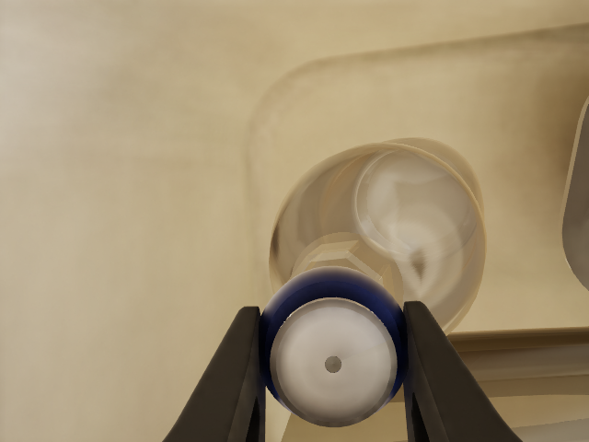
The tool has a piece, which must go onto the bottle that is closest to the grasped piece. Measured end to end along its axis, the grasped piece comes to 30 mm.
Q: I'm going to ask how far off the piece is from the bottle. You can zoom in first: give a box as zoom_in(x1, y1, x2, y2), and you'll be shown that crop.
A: zoom_in(180, 152, 470, 442)
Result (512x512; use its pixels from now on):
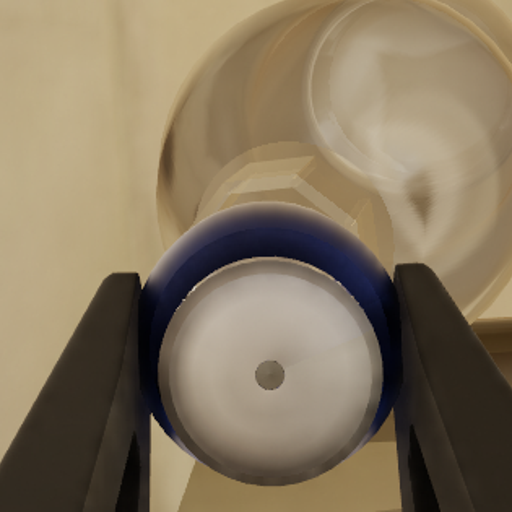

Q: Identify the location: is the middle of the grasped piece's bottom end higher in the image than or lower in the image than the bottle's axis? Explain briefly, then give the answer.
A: Leading end at (268, 324), bottle at (273, 266)
Gap along the axis ≈ 4.0 mm
Pushed straight on, it lands at (275, 313)
Its miss has a component of 47.3 px toward the bottom of the picture
Scale that way ≈ 8.83 px/mm
Offset = 47.3 / 8.83 = 5.4 mm
Final answer: Lower

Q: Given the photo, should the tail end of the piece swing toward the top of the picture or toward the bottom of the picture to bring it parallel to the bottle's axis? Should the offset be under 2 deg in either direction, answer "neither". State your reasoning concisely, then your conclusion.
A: Leading end at (268, 324)
30 mm back along its center line: (269, 375)
If it were straight, that would be at (193, 434)
The difference has a component of 61.3 px toward the top of the picture
At about 11.74 px/mm, that's 61.3 / 11.74 = 5.2 mm
Its tail end leans asin(5.2 / 30) = 10° that way, so its leading end points toward the bottom of the picture
Final answer: Down

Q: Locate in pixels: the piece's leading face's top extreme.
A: (269, 200)

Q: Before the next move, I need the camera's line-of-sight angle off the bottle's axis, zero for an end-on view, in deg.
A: 19 deg

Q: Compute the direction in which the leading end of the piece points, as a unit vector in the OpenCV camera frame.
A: [0.05, 0.04, 1.00]
